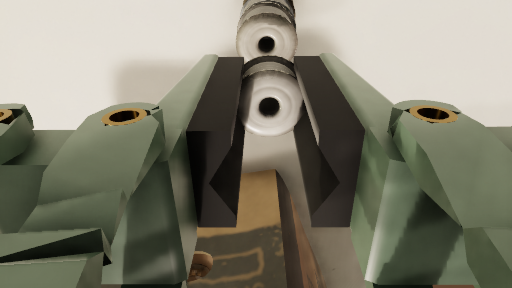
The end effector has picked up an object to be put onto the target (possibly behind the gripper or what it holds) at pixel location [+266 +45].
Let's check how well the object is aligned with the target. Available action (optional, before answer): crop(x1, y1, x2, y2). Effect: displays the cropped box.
crop(190, 0, 360, 170)
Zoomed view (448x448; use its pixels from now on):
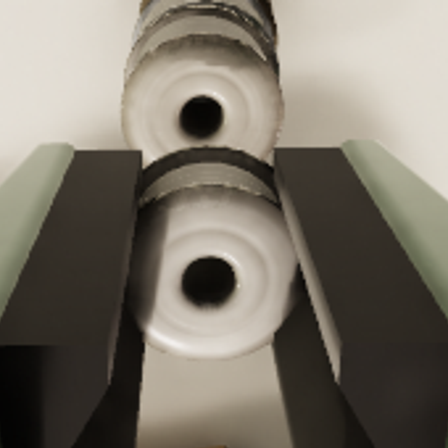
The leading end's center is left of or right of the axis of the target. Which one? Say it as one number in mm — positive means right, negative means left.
0.0
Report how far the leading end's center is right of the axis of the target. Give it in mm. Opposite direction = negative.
0.0
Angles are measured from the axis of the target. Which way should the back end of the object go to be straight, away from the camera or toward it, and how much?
Away from the camera, 4 degrees.
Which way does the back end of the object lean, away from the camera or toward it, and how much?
Toward the camera, 4 degrees.
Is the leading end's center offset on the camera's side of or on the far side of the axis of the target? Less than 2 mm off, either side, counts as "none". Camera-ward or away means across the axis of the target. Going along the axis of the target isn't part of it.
Far side
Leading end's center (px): x=207, y=231
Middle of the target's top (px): x=202, y=118
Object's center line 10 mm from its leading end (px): x=208, y=274
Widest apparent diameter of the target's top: 164 px
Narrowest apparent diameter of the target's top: 156 px
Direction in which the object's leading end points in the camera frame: [0.01, -0.60, 0.80]
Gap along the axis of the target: 21.5 mm
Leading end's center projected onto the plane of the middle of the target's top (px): x=203, y=147
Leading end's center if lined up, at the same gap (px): x=205, y=199
